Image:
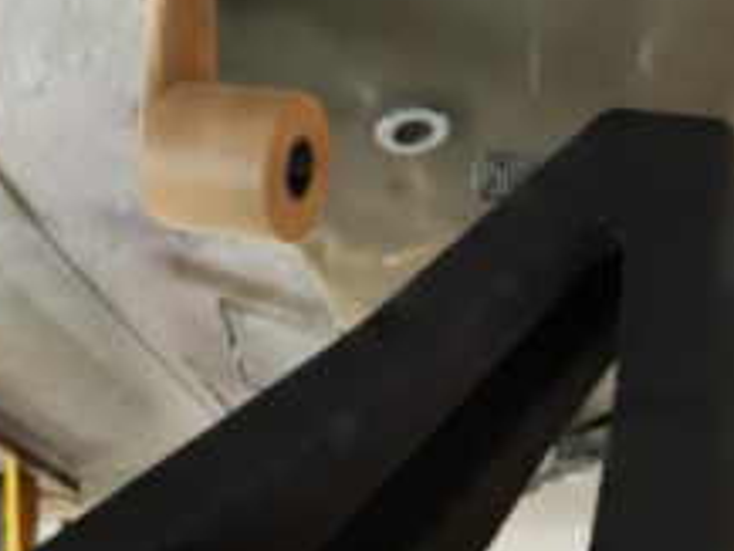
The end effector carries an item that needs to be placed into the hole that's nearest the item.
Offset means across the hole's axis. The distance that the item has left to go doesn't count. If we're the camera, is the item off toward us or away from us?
toward us

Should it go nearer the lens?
No

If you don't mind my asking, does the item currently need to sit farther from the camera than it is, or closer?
farther

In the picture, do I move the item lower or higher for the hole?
Move it lower in the picture.

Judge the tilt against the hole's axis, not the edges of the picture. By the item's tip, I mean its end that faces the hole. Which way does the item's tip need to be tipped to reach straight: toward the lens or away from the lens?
Toward the lens, by 22°.

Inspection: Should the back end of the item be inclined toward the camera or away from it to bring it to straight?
The back end should be inclined 22° away from the camera.

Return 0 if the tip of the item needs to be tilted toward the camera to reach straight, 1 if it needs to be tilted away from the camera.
0
